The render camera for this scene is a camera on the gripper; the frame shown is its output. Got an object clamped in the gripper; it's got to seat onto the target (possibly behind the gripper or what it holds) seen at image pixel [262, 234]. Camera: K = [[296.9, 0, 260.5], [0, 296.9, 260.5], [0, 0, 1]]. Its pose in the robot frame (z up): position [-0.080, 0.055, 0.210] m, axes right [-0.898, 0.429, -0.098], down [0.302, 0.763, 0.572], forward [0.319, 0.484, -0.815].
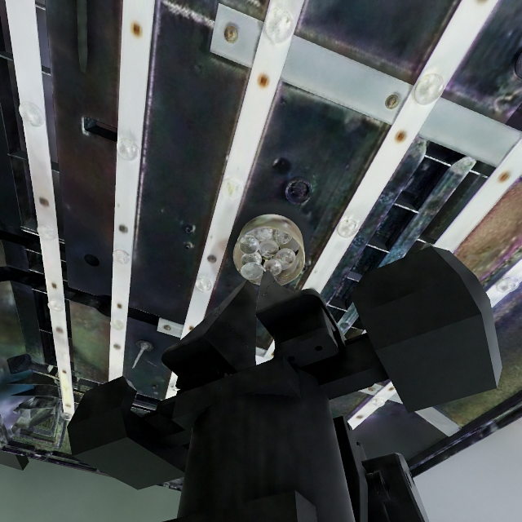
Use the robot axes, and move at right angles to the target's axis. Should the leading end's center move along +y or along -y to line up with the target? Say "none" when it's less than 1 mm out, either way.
-y
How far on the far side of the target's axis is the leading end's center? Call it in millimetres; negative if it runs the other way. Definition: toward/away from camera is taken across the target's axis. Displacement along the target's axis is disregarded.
9.2
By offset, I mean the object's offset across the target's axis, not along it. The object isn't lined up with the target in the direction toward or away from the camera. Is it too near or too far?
Too far
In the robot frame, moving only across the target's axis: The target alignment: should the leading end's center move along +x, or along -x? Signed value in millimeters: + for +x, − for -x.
-7.0
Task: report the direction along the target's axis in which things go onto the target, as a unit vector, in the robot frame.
[0.00, 0.00, -1.00]
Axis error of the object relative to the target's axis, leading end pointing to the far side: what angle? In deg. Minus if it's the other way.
-9
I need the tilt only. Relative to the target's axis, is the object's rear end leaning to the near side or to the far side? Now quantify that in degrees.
9° to the far side
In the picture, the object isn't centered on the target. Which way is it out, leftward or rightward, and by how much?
Leftward, 2.1 mm
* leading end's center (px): [252, 269]
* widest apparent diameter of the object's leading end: 23 px
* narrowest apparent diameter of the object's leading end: 15 px
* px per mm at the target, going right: 1.3
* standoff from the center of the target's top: 33.3 mm
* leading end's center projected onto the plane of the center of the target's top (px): [257, 244]
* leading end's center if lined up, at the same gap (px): [257, 259]
